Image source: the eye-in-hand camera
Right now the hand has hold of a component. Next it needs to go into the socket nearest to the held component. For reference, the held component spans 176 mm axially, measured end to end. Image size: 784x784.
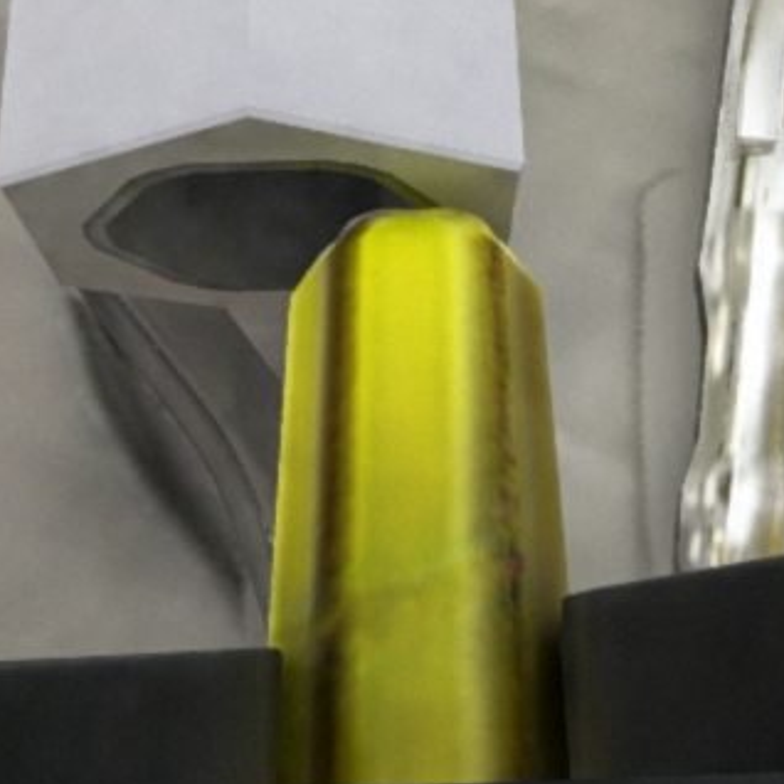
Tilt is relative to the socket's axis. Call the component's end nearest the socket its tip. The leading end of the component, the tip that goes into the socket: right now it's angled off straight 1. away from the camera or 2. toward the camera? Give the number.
1
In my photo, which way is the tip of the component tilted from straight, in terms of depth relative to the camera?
Away from the camera
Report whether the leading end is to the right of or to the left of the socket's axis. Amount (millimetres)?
right, 11 mm
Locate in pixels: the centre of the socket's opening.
(274,232)
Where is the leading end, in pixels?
(413,241)
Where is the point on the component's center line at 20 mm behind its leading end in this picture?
(420,474)
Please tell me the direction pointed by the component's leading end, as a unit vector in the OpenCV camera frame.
[-0.06, -0.77, 0.64]
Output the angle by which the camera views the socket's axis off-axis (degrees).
69°
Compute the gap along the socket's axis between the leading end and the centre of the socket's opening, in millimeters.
1 mm
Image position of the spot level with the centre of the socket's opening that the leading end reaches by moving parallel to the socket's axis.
(413,228)
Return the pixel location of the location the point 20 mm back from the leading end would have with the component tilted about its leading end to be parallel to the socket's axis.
(421,497)
